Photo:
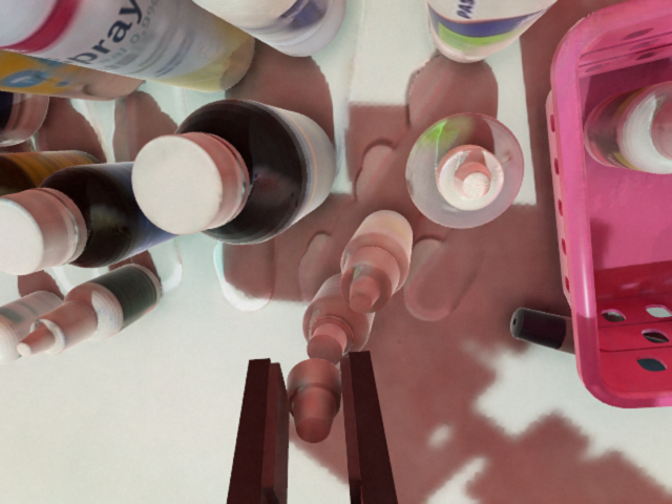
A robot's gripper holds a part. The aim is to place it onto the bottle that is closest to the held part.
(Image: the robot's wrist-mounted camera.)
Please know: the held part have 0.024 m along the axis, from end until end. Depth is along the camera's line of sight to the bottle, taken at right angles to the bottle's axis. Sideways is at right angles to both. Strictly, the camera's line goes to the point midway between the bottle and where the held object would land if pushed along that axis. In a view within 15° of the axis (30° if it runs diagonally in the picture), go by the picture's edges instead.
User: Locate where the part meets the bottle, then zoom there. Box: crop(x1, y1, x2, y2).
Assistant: crop(220, 310, 400, 490)
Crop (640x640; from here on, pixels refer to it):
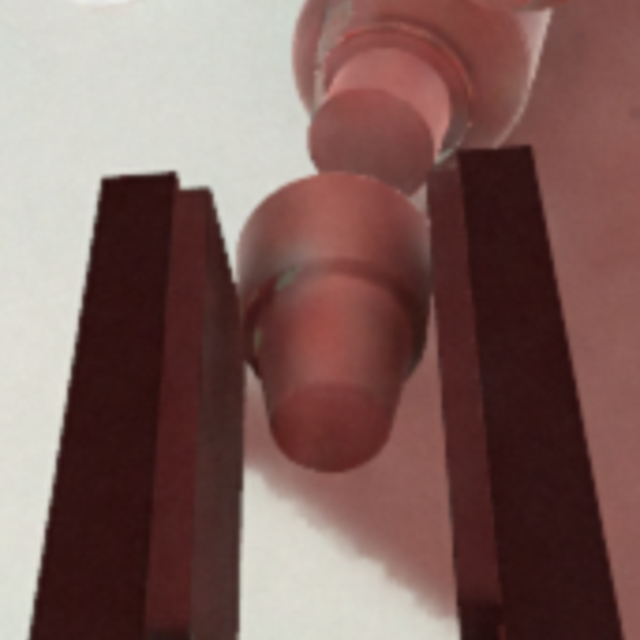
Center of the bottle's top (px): (370, 147)
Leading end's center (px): (336, 254)
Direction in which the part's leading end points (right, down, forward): [-0.03, -0.31, 0.95]
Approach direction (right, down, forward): [0.20, -0.27, 0.94]
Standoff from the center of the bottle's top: 16 mm
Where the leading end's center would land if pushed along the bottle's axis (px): (373, 171)
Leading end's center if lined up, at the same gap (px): (333, 228)
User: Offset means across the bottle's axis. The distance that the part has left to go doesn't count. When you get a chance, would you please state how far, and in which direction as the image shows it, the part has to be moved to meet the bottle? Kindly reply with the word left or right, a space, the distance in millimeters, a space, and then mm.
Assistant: left 1 mm
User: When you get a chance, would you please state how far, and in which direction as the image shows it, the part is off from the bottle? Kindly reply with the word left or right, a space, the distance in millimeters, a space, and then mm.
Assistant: right 1 mm
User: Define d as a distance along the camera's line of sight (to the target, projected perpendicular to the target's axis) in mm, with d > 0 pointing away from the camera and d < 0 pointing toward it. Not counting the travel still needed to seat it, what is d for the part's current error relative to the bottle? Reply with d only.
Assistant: 3
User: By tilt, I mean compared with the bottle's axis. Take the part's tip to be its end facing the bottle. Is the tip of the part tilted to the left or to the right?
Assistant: The tip is tilted to the left.
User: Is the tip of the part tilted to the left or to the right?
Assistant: The tip is tilted to the left.
